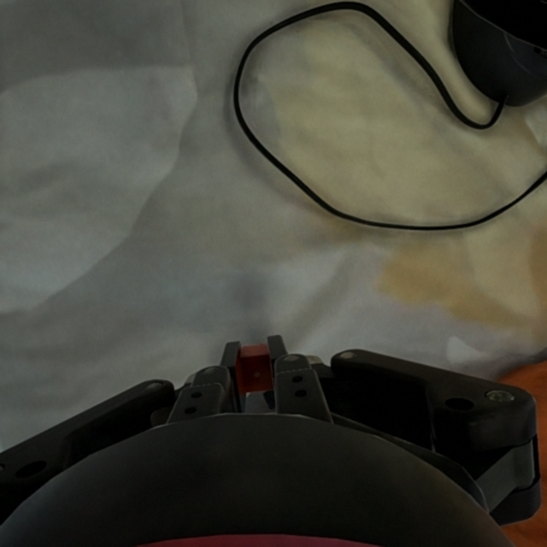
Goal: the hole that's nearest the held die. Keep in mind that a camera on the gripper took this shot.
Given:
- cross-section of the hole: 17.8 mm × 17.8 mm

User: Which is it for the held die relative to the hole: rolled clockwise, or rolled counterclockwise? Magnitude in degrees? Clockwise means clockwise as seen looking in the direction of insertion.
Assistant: clockwise, 17°

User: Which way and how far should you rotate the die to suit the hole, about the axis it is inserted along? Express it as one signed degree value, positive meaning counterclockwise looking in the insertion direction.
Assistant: +17°

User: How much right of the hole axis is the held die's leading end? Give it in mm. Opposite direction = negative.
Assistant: -7

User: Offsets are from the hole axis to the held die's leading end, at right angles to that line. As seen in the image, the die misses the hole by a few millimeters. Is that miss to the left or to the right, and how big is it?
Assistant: To the left, 7 mm

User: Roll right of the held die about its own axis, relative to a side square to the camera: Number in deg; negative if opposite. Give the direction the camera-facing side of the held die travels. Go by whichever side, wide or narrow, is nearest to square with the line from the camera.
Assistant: -10

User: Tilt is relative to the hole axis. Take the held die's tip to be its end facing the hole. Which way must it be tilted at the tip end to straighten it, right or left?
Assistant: right

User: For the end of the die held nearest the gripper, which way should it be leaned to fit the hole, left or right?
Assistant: left

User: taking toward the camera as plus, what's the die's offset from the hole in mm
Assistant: +2 mm

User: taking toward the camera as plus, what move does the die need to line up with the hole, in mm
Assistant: -2 mm

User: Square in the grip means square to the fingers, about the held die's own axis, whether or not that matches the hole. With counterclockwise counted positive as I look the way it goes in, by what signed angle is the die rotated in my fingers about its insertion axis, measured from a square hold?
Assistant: -7°

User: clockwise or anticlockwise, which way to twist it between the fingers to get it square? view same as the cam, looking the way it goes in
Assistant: anticlockwise
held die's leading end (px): [261, 384]
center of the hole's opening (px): [283, 392]
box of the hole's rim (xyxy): [262, 376, 306, 410]
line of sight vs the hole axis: 63°
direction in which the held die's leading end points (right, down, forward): [0.15, 0.98, 0.14]
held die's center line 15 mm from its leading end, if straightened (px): [248, 355]
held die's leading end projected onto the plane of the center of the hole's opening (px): [269, 401]
